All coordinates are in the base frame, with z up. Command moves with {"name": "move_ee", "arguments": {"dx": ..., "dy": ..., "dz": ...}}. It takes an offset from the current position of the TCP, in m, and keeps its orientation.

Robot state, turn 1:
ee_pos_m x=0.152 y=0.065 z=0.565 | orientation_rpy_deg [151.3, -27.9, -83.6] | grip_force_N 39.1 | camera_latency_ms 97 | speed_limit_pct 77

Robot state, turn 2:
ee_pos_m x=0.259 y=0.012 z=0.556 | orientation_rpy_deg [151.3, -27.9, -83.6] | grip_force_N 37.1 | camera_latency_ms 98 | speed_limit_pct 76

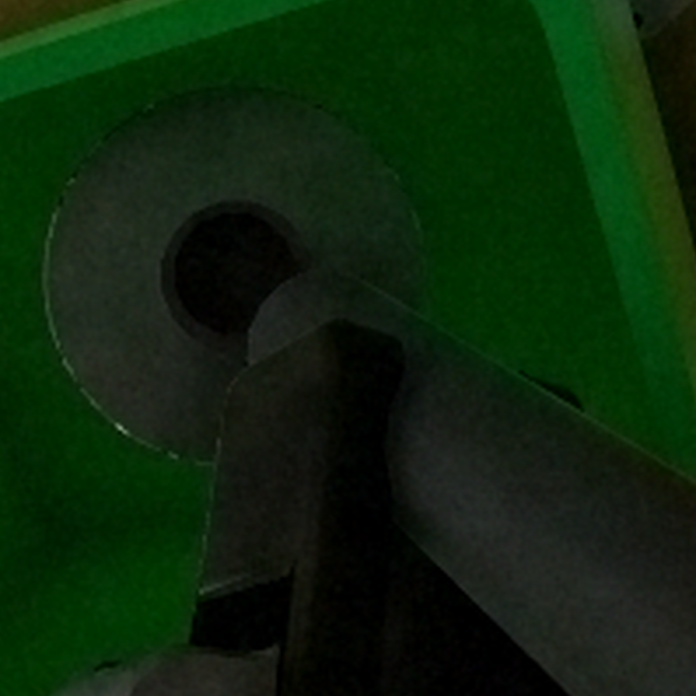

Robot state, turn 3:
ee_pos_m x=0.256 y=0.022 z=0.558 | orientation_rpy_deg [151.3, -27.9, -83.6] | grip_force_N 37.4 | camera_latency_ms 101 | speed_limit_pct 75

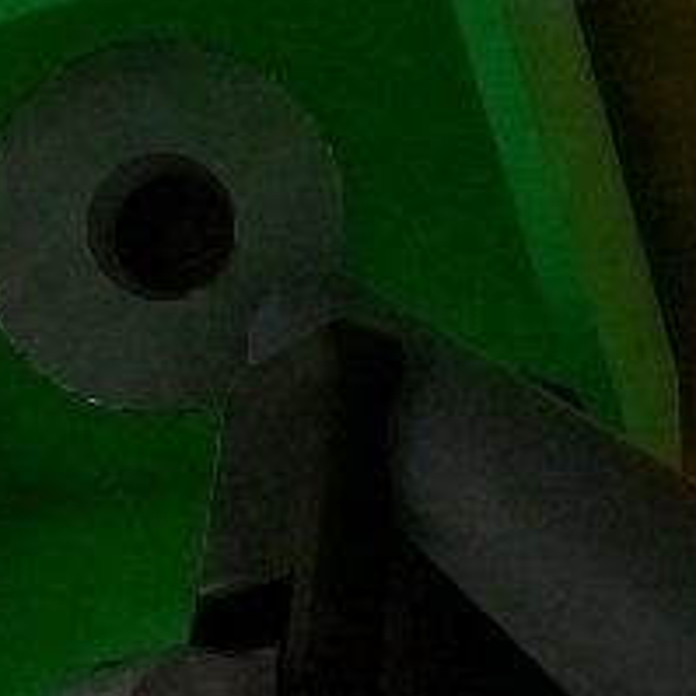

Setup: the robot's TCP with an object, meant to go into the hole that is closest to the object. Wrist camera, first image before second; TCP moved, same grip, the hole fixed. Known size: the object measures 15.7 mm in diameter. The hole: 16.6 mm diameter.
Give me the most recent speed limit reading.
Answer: 75%

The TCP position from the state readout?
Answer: x=0.256 y=0.022 z=0.558
